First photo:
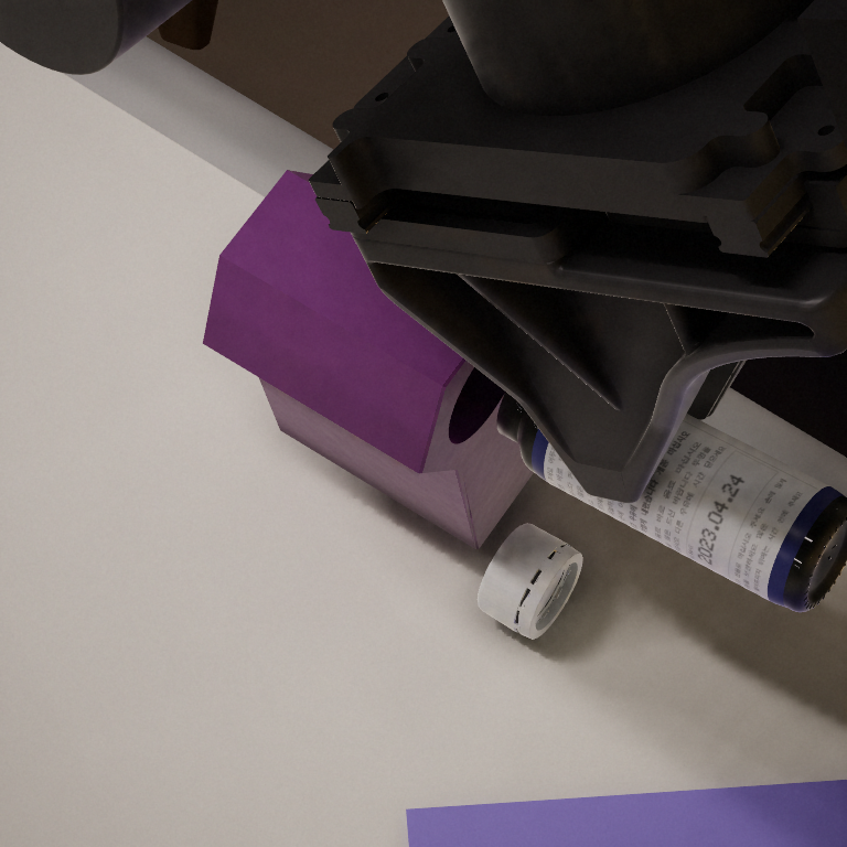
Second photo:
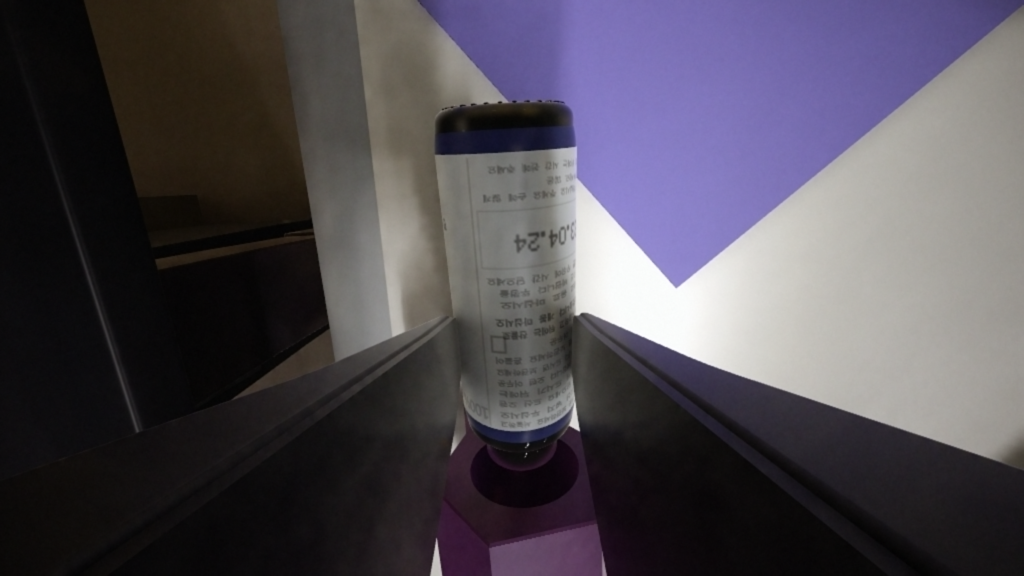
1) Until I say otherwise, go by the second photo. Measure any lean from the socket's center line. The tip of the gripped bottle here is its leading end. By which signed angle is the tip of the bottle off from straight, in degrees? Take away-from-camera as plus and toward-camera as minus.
+6°
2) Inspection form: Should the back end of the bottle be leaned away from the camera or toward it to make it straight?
The back end should be leaned 6° away from the camera.
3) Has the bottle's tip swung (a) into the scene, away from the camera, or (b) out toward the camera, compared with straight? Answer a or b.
a
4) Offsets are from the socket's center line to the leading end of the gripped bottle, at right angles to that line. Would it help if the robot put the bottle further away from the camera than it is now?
Yes
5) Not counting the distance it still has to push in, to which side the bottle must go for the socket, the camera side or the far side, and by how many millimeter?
To the far side, 2 mm.
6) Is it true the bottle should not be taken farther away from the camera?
No
